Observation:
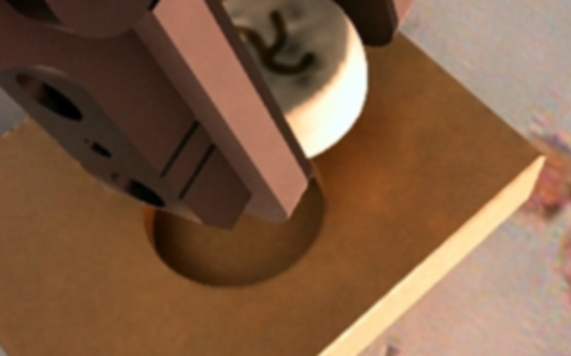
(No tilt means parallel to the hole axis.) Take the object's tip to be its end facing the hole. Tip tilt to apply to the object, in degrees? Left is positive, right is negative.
+10°
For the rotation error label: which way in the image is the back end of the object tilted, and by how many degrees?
Left, 10°
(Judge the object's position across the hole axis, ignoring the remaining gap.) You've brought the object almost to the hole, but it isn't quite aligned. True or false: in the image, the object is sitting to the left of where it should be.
False
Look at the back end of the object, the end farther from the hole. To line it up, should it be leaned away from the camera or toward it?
Toward it
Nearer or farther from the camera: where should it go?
nearer
